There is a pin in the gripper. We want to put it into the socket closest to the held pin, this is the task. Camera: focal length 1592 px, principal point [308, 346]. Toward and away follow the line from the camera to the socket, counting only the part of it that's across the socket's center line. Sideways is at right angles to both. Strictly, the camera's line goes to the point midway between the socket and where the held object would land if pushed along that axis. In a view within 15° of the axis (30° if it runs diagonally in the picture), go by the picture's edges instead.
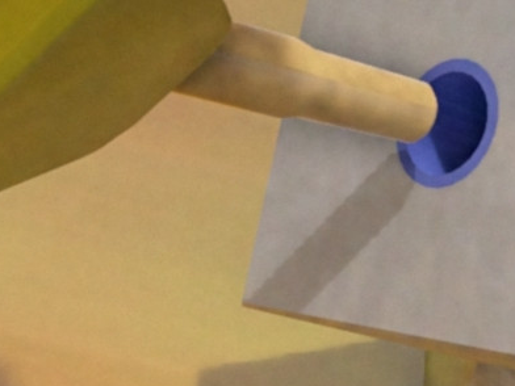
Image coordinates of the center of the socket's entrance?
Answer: [446, 123]
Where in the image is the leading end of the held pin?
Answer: [422, 114]
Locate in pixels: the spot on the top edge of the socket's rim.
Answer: [466, 72]
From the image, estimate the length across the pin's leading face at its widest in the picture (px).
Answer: 63 px
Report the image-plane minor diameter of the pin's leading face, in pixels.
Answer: 34 px
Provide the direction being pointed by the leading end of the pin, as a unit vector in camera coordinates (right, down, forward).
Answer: [0.84, 0.14, 0.52]
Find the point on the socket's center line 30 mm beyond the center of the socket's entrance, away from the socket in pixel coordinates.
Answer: [200, 26]
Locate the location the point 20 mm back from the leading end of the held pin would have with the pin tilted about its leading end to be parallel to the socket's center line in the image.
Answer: [261, 51]
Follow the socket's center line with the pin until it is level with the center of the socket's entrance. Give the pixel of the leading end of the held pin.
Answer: [446, 123]
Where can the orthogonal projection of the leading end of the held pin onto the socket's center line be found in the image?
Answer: [422, 113]
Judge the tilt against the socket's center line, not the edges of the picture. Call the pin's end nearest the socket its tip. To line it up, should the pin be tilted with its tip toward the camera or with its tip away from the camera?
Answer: Tilt it 12.0° with its tip away from the camera.
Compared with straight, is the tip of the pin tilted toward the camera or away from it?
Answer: The tip is tilted 12.0° toward the camera.
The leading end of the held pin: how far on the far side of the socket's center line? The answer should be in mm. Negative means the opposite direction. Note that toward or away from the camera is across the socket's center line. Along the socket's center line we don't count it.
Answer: -0.1
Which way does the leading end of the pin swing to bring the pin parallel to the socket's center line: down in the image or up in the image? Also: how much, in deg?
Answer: down, 5.5 degrees
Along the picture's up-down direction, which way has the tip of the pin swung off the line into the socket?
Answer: Upward
